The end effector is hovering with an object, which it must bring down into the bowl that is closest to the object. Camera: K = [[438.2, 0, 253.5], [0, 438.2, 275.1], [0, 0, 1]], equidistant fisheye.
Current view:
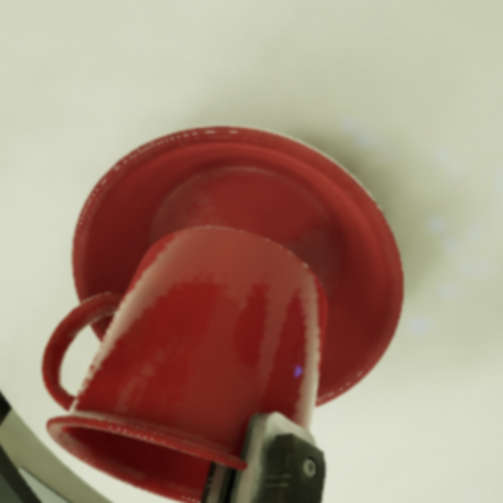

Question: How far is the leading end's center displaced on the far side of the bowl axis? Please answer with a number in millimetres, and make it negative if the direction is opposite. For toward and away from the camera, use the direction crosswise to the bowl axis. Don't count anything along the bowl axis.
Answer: -16

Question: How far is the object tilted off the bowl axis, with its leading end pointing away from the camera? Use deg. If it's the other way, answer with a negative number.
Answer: -20

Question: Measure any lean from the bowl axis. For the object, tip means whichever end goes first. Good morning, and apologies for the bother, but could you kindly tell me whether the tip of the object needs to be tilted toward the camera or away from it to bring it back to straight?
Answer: Away

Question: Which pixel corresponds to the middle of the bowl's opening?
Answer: (227, 302)

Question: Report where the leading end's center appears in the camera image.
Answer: (233, 293)

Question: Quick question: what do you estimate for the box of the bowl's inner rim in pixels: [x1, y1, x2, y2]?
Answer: [79, 139, 395, 414]

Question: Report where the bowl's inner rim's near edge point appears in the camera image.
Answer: (280, 147)

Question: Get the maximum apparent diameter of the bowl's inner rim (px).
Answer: 321

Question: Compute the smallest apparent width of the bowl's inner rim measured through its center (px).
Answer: 270

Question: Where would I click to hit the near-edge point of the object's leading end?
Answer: (255, 231)

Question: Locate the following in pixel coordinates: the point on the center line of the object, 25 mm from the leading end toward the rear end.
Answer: (217, 342)

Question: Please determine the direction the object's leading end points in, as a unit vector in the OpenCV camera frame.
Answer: [0.21, -0.75, 0.63]

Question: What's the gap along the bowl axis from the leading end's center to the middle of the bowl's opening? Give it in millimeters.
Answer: 15 mm

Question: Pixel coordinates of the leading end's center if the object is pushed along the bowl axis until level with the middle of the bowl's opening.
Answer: (239, 275)

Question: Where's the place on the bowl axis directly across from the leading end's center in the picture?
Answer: (221, 321)

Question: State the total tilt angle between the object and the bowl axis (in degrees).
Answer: 20
